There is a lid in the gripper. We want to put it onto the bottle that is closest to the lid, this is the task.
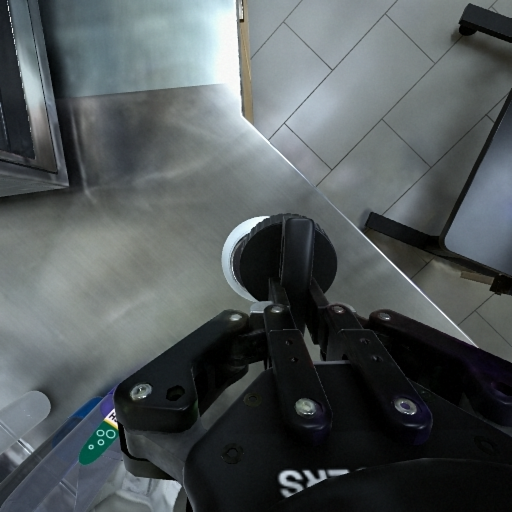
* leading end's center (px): [285, 256]
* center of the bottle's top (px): [262, 264]
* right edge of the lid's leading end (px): [331, 256]
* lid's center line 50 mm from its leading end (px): [292, 290]
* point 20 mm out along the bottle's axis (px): [261, 267]
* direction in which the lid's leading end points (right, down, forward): [0.02, -0.40, 0.91]

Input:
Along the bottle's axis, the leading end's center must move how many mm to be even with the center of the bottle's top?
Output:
Hard to tell from nearly end-on: about 34 to 61 mm. A look from the side would settle it.
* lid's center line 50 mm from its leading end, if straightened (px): [288, 265]
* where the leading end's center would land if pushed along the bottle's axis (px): [284, 252]

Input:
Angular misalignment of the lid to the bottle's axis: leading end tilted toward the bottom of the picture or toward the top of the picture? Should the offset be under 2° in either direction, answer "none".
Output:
up

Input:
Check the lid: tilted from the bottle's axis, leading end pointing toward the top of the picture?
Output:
yes

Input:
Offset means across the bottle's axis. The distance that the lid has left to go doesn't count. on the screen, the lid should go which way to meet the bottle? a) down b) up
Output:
a

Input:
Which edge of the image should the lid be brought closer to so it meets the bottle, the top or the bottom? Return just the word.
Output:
bottom

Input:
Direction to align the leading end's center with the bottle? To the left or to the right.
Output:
left

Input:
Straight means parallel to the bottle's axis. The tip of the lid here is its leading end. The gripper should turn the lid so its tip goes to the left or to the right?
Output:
So the tip goes to the right.

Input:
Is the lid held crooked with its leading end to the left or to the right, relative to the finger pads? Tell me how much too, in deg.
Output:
right, 3°
